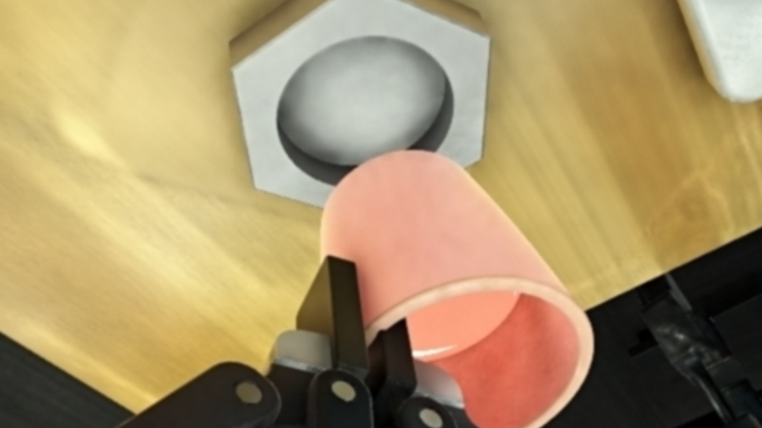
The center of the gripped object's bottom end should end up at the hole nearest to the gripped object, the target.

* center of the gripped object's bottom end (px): (398, 216)
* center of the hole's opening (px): (366, 118)
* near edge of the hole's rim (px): (345, 39)
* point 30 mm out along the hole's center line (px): (381, 178)
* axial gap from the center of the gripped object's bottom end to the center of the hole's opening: 29.0 mm
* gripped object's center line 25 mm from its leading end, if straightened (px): (414, 275)
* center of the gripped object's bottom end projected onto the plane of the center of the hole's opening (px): (383, 157)
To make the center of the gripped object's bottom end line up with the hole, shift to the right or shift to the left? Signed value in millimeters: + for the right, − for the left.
-2.1
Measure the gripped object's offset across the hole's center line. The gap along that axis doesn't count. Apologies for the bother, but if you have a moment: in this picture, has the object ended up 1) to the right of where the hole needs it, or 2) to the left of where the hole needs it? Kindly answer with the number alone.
1
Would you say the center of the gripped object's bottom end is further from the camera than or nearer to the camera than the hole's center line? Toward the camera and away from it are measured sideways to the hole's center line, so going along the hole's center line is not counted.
further
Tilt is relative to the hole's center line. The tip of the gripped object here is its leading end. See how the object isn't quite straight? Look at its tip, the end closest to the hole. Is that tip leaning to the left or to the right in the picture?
Left
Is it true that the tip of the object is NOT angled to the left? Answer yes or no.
no
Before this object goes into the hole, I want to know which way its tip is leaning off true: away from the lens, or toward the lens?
Away from the lens
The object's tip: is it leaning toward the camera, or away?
away
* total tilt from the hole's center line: 5 degrees
